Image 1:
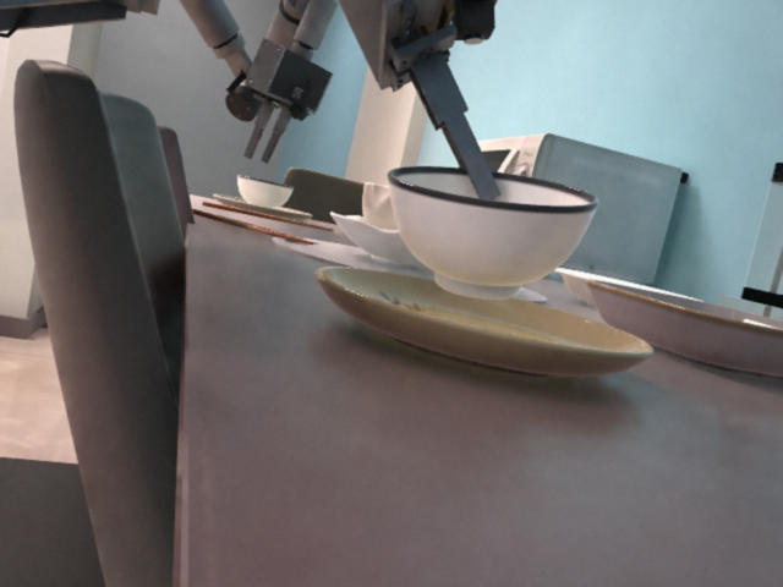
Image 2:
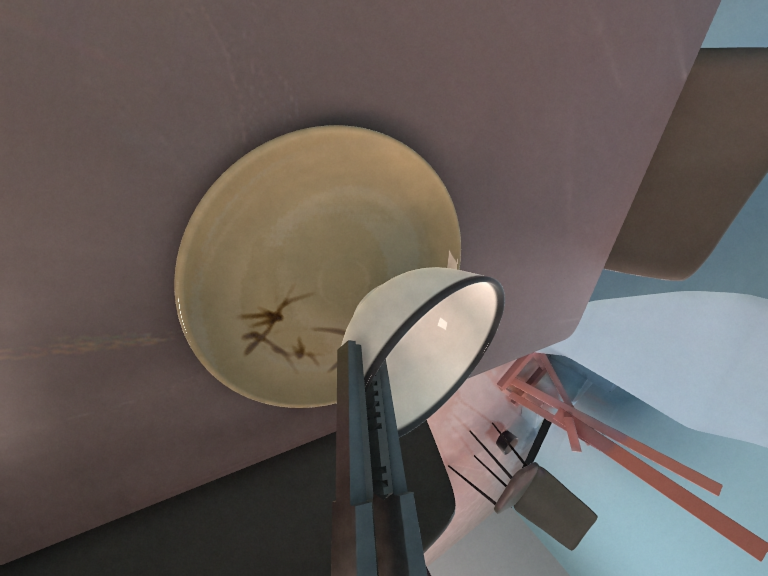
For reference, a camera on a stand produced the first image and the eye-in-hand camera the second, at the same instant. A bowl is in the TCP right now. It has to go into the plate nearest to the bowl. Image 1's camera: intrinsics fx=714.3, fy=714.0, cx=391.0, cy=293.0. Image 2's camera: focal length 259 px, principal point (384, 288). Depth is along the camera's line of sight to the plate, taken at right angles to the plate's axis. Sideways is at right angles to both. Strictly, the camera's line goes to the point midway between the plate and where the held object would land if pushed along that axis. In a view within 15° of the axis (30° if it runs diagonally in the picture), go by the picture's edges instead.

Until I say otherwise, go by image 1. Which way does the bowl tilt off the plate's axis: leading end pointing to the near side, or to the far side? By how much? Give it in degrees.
Far side, 11°

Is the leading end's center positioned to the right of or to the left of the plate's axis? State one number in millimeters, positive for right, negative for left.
-5.0

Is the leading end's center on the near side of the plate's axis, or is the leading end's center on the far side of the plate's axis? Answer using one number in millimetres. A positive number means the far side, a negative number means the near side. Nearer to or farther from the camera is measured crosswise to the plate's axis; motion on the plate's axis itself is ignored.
-18.0

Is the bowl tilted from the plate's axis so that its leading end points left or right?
Right
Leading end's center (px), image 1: (476, 286)
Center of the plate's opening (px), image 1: (481, 304)
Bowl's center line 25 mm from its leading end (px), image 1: (482, 244)
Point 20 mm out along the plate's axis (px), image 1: (488, 272)
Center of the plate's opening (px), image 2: (356, 292)
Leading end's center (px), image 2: (380, 311)
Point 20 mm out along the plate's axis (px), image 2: (369, 304)
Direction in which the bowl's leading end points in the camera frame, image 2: [-0.60, -0.48, 0.64]
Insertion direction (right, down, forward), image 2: [-0.50, -0.37, 0.78]
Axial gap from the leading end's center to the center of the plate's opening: 11.4 mm
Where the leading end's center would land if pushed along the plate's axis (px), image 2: (372, 304)
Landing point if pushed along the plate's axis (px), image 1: (471, 305)

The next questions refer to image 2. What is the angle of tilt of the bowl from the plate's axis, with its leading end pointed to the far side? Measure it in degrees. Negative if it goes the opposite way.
-12

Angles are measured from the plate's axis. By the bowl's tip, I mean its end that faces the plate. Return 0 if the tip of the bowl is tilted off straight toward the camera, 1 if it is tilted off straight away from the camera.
0
